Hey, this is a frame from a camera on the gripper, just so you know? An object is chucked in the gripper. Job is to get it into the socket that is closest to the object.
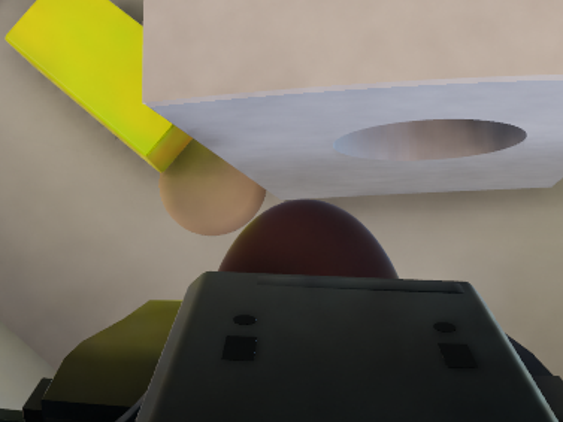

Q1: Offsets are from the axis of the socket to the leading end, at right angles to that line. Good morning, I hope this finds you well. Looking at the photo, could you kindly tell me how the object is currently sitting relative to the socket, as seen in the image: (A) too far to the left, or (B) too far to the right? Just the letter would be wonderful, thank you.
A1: A
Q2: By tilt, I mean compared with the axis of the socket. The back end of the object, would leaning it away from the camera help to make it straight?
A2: Yes
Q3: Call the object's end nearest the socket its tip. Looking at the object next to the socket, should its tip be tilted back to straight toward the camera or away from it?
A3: Its tip should be tilted back toward the camera.
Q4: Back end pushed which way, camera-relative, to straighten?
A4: Away from the camera.
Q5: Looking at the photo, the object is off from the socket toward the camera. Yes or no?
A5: Yes
